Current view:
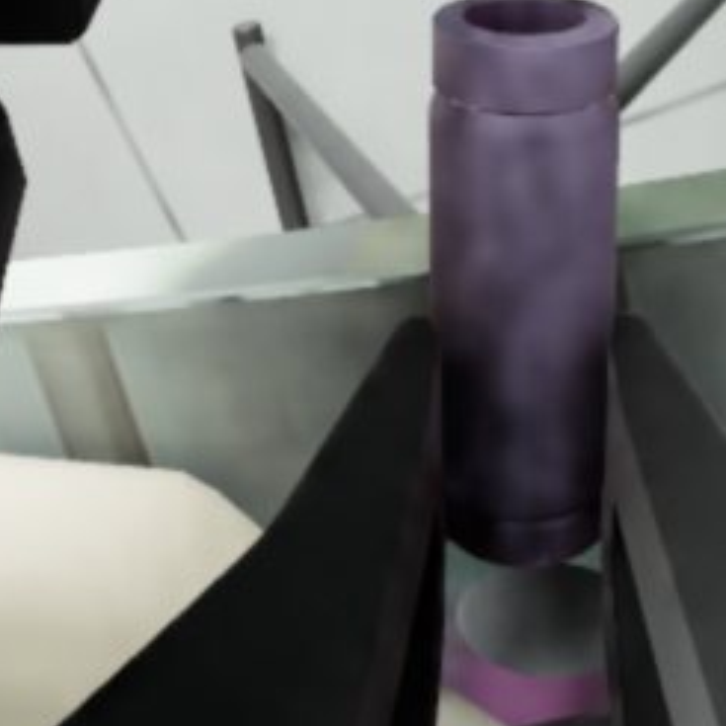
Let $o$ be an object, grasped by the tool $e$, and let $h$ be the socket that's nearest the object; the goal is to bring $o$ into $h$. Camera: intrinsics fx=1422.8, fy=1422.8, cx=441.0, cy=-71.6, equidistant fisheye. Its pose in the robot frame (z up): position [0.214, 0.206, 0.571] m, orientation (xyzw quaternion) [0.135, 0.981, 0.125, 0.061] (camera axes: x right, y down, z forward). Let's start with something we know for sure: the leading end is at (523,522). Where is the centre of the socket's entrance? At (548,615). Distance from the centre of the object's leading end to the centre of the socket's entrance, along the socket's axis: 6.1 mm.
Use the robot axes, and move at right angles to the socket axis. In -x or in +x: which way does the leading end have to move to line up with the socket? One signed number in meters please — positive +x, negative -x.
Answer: -0.0023
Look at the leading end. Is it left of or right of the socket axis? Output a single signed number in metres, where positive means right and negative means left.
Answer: -0.0023
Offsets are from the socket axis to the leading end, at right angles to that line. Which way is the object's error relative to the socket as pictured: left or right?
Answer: Left
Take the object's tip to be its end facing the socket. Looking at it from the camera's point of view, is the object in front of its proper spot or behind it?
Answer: behind
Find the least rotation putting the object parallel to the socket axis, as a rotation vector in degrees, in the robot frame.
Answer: [-1, 0, 0]
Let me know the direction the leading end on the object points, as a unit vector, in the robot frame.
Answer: [0.26, 0.97, 0.01]
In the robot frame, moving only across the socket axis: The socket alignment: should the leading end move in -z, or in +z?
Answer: +z
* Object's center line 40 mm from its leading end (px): (525,69)
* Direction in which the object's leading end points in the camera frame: [0.02, 0.97, 0.25]
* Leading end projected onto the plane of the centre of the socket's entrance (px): (521,576)
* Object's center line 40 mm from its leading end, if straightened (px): (528,71)
